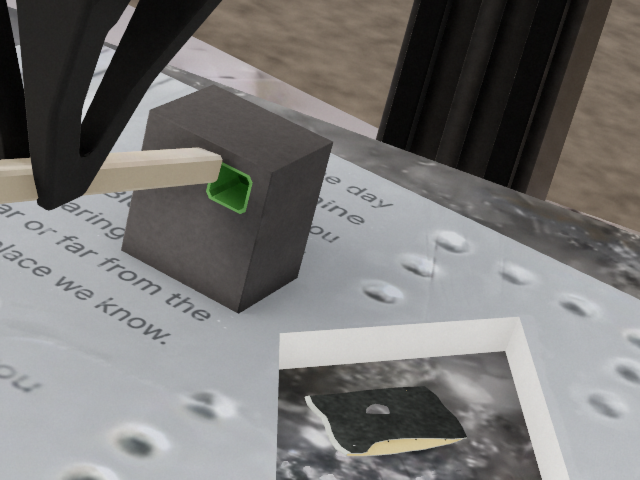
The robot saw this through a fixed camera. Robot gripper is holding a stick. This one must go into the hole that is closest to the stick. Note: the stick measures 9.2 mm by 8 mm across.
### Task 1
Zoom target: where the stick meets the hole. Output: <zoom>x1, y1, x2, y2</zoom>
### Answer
<zoom>120, 90, 280, 250</zoom>
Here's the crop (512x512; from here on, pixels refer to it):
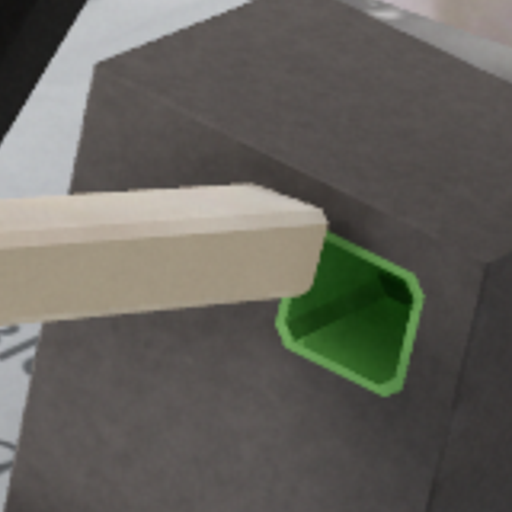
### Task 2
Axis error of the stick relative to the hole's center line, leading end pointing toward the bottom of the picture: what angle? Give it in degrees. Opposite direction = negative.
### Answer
9.8
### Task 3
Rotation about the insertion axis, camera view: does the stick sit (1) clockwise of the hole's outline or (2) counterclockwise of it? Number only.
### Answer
2
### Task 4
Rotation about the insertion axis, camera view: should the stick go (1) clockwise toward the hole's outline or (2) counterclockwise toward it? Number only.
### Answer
1
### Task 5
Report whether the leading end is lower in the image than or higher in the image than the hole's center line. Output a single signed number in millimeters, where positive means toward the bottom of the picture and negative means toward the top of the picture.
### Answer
-8.4
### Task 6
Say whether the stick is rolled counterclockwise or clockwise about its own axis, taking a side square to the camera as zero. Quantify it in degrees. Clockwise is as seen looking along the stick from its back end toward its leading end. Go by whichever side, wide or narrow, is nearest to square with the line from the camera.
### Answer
22.2° clockwise
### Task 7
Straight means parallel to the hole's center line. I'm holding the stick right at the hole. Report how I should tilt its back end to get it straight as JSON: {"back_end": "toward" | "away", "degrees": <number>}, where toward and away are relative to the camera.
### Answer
{"back_end": "away", "degrees": 10.3}
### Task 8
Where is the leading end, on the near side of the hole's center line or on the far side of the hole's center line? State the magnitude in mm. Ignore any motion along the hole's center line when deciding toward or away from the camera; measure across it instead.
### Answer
0.6 mm to the far side
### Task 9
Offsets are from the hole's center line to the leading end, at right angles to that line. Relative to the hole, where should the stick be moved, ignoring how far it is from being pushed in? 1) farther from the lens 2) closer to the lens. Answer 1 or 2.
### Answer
2
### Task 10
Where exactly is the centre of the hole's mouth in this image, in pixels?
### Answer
[349, 310]
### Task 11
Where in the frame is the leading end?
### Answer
[275, 239]
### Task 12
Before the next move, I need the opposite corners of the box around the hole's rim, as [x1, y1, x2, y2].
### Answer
[282, 229, 417, 392]
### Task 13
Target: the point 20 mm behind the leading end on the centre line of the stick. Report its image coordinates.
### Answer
[157, 249]
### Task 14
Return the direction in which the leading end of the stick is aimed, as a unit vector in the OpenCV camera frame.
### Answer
[0.44, -0.08, 0.90]
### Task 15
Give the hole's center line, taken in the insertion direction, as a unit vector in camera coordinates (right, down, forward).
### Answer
[0.51, -0.30, 0.81]
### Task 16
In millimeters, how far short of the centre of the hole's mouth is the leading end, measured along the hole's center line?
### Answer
4.2 mm
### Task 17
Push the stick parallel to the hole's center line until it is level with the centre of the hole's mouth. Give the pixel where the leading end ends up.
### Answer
[302, 227]
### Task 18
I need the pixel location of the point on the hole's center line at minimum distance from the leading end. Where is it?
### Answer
[322, 324]
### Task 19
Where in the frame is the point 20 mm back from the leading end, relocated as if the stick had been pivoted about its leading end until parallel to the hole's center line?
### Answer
[142, 301]
